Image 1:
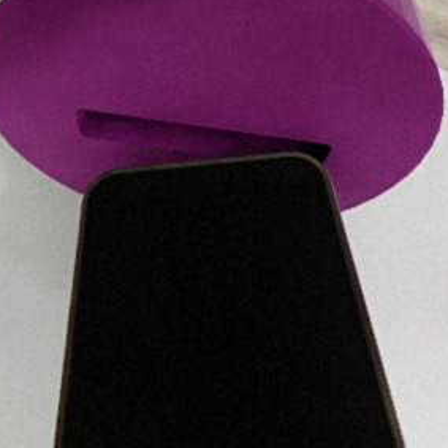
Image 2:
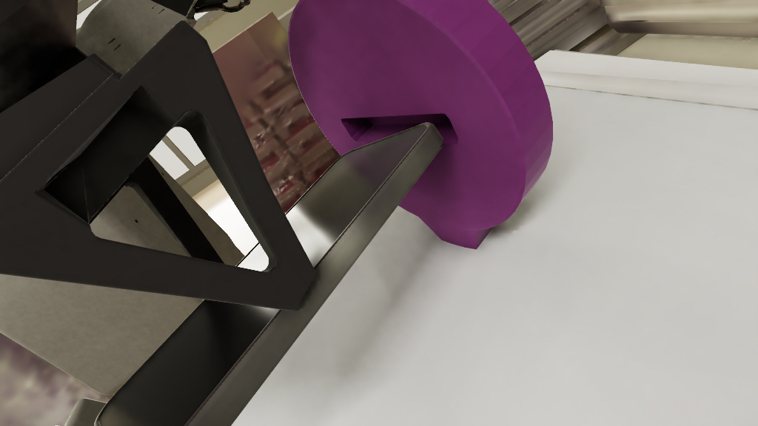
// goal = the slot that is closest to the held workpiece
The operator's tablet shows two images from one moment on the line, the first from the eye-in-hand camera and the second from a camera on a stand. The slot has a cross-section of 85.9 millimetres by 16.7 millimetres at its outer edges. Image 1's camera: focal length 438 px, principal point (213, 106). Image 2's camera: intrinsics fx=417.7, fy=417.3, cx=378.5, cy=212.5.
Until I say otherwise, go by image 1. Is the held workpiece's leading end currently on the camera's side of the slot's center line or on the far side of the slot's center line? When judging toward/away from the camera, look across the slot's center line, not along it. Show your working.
Image 1: leading end at (204, 164), slot at (203, 140)
Image 2: leading end at (390, 144), slot at (392, 129)
Let g be the gap along the axis, d the offset away from image 1's camera, and s the offset to the right in image 1
s ≈ 1.3 mm
In image 1 it looks 7.9 mm out along the axis: 0.84 g + 0.55 d = 7.9
In image 2 it looks 4.8 mm across the axis (down is positive): 0.92 d + 0.4 s = 4.8
Solving: g = 6.4 mm, d = 4.7 mm
Answer: far side
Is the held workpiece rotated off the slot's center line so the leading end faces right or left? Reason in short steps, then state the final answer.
Leading end at (204, 164)
50 mm back along its center line: (217, 324)
If it were straight, that would be at (186, 324)
The difference has a component of 30.6 px right
At about 3.7 px/mm, that's 30.6 / 3.7 = 8.3 mm
Its back end leans asin(8.3 / 50) = 10° that way, so its leading end points left
Answer: left
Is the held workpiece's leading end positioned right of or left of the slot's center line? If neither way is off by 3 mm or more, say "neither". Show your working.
Leading end at (204, 164), slot at (203, 140)
Gap along the axis ≈ 6.4 mm
Pushed straight in, it lands at (206, 148)
Its miss has a component of 3.7 px right
Scale that way ≈ 2.89 px/mm
Offset = 3.7 / 2.89 = 1.3 mm
Answer: neither
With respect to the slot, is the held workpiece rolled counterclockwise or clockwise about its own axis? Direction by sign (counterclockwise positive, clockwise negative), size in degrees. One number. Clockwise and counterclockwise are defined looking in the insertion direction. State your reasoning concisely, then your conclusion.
Across its leading end, its midline runs from (106, 174) to (302, 155)
Matched to the slot, that would run from (103, 165) to (298, 164)
So it's rolled about 10° counterclockwise
Answer: 10
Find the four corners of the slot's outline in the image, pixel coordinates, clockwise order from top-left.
(74, 108), (334, 145), (318, 170), (80, 136)
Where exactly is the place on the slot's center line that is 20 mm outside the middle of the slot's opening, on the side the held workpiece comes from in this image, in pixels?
(197, 194)
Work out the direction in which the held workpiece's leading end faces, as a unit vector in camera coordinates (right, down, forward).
[-0.08, -0.78, 0.62]
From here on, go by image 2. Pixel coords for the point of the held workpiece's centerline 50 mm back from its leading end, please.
(334, 209)
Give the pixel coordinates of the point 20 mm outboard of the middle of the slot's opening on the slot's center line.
(367, 153)
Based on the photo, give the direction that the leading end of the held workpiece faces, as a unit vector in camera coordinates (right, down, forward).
[0.53, -0.68, 0.50]
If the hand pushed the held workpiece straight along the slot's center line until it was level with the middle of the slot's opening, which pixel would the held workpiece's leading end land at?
(398, 136)
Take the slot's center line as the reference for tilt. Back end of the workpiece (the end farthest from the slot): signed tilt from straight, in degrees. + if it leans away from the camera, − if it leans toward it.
-9°
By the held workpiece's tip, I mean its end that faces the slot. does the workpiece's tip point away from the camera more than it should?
yes
